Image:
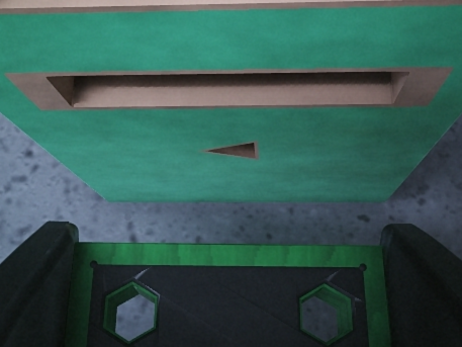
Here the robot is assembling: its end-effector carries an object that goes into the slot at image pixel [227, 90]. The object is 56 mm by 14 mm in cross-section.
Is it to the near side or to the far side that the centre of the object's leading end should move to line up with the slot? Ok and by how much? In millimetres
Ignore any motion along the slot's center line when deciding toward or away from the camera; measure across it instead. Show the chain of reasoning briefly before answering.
Leading end at [228, 251], slot at [227, 90]
Gap along the axis ≈ 23.1 mm
Pushed straight in, it lands at [229, 135]
Its miss has a component of 43.9 px to the far side
Scale that way ≈ 1.74 px/mm
Offset = 43.9 / 1.74 = 25.2 mm
So: near side, 25.2 mm
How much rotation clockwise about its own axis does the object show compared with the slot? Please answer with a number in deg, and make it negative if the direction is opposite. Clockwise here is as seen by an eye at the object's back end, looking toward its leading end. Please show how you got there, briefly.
Across its leading end, its midline runs from [80, 249] to [374, 252]
Matched to the slot, that would run from [83, 252] to [376, 250]
So it's rolled about 5° clockwise
So: 5
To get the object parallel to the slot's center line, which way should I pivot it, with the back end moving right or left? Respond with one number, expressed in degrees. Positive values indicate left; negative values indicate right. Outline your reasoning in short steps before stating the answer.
Leading end at [228, 251]
10 mm back along its center line: [227, 305]
If it were straight, that would be at [227, 306]
The difference has a component of 0.3 px right
At about 5.41 px/mm, that's 0.3 / 5.41 = 0.1 mm
Its back end leans asin(0.1 / 10) = 1° that way, so its leading end points left
So: 1
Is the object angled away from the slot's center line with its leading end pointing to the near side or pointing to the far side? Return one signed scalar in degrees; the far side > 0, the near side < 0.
5
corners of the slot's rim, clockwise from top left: [44, 76], [410, 71], [393, 103], [71, 107]
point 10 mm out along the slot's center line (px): [226, 148]
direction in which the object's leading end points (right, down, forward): [0.01, -0.91, 0.41]
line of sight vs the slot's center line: 69°
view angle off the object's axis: 78°
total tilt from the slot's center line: 5°
